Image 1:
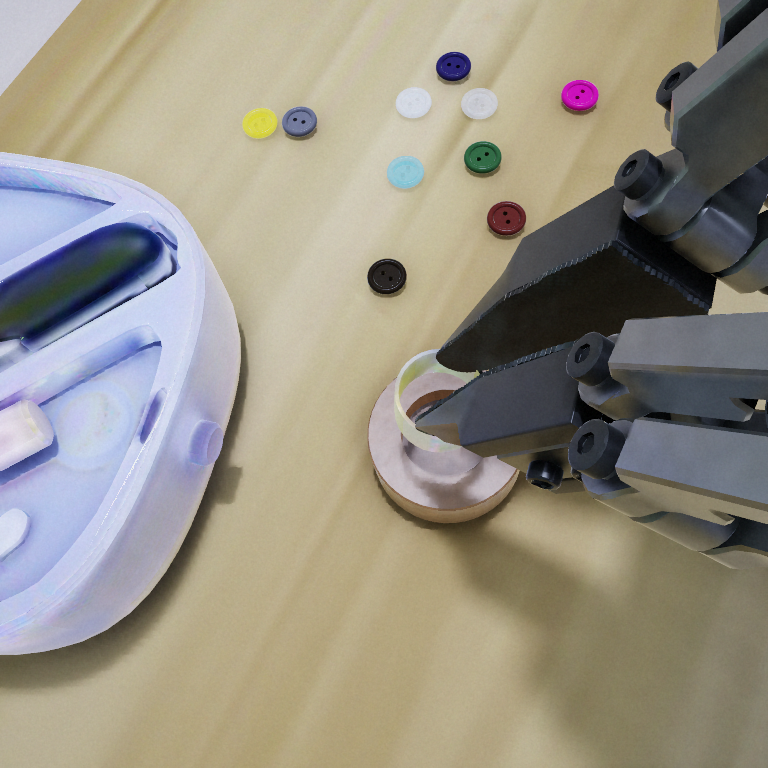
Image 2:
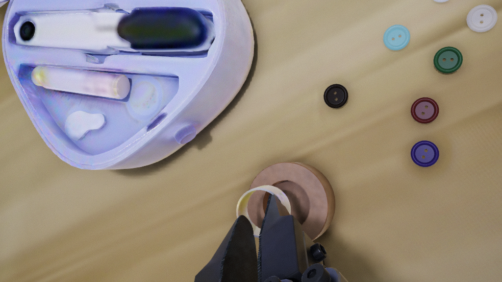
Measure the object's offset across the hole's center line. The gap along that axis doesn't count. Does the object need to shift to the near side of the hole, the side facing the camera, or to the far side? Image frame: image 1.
far
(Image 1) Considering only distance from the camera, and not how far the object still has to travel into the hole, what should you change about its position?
Move it farther from the camera
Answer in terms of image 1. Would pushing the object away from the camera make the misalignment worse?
No
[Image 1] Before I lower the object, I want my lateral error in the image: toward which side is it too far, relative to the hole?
The left.
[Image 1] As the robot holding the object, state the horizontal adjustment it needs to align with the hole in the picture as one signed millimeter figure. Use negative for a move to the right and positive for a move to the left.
-1.3 mm
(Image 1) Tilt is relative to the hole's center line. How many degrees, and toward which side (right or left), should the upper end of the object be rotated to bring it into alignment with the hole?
5° to the left
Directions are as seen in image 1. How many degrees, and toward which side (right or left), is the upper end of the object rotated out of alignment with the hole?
5° to the right
